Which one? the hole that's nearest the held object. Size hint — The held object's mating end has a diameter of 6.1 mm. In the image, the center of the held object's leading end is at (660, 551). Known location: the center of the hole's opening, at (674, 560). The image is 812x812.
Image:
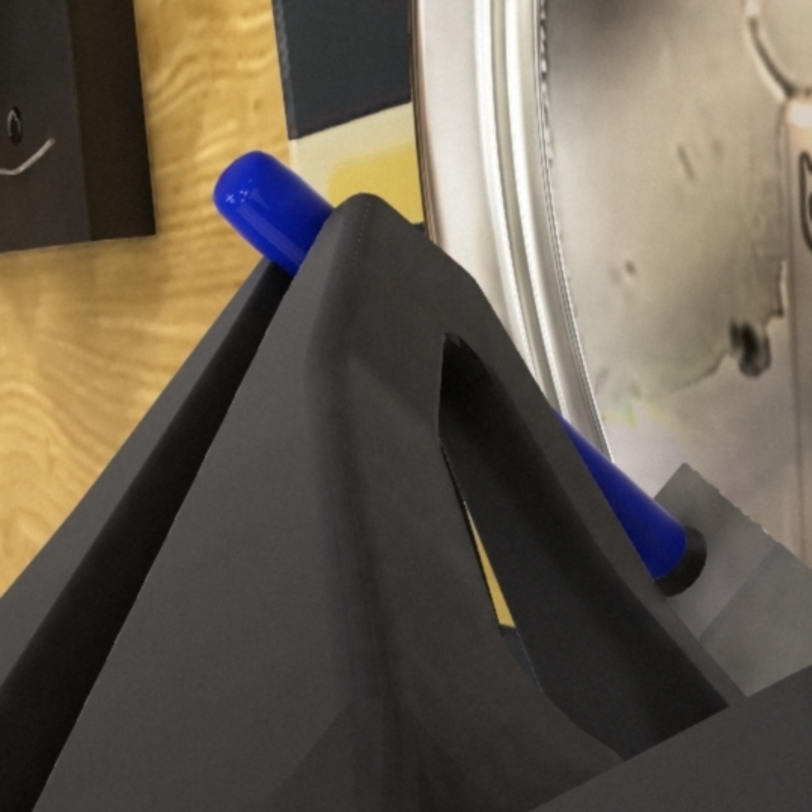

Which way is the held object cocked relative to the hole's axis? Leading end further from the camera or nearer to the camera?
Nearer

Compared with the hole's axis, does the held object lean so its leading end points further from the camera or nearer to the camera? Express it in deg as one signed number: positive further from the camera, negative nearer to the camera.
-4

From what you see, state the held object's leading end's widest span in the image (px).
67

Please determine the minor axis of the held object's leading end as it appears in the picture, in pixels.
45

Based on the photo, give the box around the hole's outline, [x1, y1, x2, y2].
[642, 526, 706, 596]

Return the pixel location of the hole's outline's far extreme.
(652, 543)

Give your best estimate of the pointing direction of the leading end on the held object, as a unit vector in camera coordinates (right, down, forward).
[0.60, 0.62, 0.51]

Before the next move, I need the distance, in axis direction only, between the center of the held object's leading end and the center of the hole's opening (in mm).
1.8

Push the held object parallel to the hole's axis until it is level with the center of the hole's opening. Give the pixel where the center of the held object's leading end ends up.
(671, 560)

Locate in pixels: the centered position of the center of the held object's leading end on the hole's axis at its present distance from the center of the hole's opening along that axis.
(663, 552)

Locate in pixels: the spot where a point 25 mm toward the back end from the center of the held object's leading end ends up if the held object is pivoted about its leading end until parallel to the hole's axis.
(495, 418)
